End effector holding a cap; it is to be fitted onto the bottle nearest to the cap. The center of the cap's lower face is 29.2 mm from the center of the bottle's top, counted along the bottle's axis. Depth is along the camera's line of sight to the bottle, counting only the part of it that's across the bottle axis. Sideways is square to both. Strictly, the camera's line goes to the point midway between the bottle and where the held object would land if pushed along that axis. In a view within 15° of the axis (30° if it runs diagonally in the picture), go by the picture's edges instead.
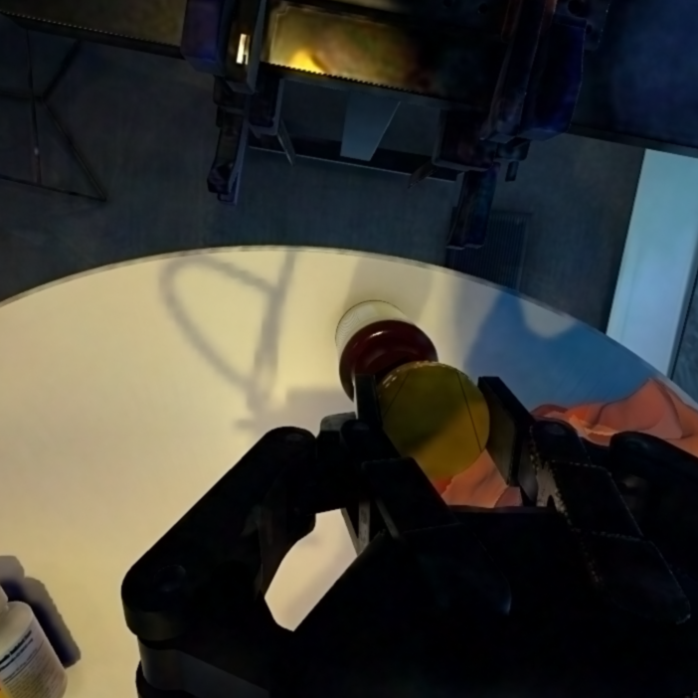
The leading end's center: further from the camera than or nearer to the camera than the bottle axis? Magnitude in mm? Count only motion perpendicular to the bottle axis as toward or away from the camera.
3 mm further
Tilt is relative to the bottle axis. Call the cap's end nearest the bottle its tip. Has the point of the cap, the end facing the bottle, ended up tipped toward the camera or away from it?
Away from it
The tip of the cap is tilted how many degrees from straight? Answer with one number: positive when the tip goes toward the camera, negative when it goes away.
-9°
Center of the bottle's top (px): (397, 387)
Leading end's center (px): (422, 414)
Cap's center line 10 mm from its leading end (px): (428, 420)
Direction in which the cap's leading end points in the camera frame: [0.01, -0.04, 1.00]
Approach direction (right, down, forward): [0.00, -0.21, 0.98]
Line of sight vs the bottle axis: 21°
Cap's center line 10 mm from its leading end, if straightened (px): (428, 424)
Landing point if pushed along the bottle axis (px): (408, 388)
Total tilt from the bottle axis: 10°
